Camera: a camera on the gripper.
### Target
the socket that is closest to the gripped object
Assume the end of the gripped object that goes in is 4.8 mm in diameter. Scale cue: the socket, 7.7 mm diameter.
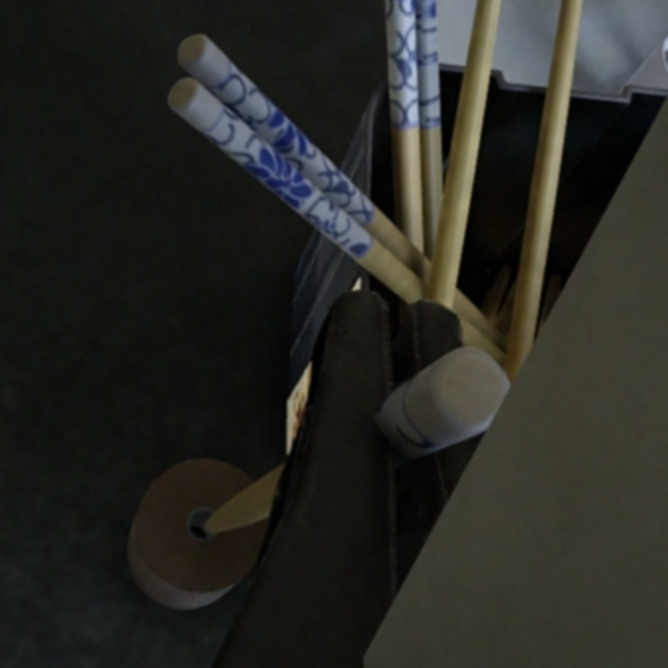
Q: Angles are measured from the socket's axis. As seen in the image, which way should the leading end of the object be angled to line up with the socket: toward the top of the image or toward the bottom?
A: bottom
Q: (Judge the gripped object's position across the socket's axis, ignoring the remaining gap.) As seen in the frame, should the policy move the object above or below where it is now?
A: Above
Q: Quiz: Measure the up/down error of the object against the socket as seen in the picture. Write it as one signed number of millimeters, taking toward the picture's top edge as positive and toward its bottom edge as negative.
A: -1.0 mm
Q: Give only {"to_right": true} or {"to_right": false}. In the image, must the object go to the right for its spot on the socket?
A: {"to_right": false}
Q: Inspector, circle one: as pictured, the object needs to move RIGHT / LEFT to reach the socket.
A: Left
